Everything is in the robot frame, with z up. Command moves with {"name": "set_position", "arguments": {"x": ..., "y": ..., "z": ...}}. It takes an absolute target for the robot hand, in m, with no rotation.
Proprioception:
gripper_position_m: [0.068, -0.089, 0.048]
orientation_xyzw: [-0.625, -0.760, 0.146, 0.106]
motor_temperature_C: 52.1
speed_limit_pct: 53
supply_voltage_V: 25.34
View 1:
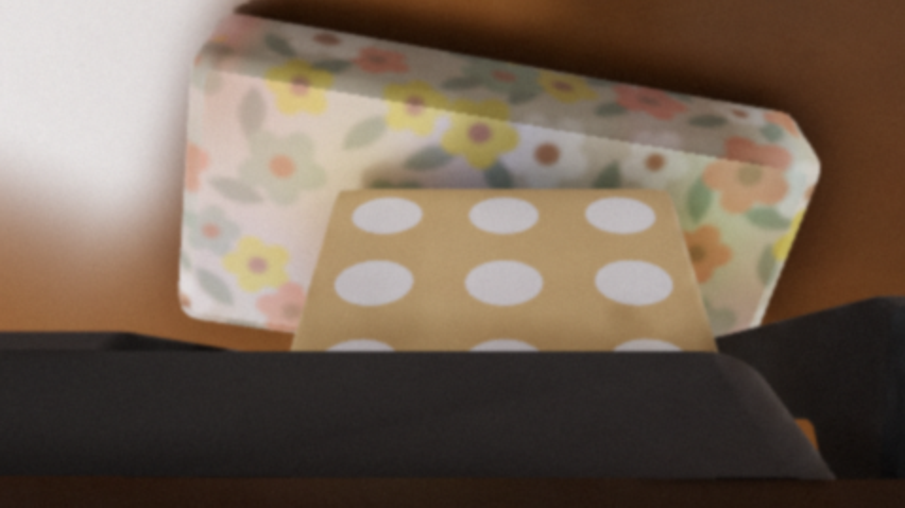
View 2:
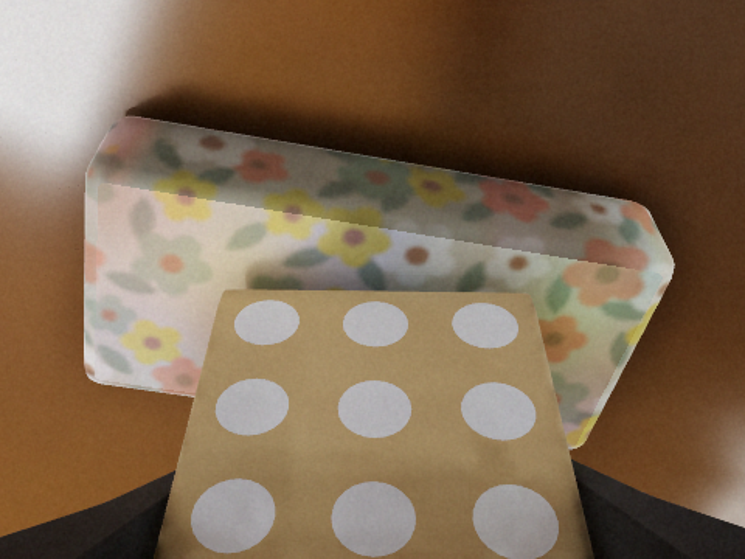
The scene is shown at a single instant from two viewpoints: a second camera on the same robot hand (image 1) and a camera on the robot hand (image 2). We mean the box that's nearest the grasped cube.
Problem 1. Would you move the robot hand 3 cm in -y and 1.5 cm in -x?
{"name": "set_position", "arguments": {"x": 0.053, "y": -0.119, "z": 0.048}}
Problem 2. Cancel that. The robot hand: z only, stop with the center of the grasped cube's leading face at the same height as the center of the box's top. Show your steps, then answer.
Now at [0.068, -0.089, 0.048]
Move by [0.000, 0.000, -0.005]
x: 0.068 + 0.000 = 0.068
y: -0.089 + 0.000 = -0.089
z: 0.048 - 0.005 = 0.043
So: {"name": "set_position", "arguments": {"x": 0.068, "y": -0.089, "z": 0.043}}
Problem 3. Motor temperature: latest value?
52.1 C
